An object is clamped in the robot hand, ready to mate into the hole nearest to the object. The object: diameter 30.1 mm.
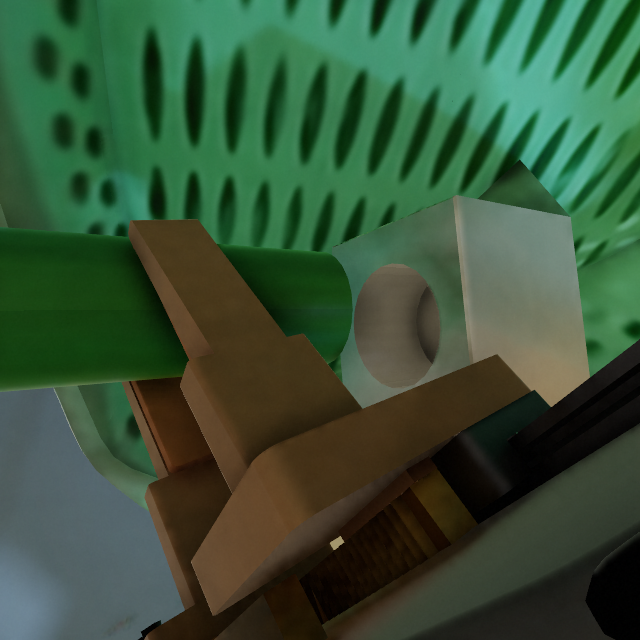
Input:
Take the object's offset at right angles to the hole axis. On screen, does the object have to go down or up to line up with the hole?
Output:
Down
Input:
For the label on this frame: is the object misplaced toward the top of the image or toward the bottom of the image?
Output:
Top
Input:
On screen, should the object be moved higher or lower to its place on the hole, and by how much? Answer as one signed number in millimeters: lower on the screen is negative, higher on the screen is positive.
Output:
-5.3 mm
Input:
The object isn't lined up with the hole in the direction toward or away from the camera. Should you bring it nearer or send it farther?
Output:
Nearer
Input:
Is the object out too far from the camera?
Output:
Yes
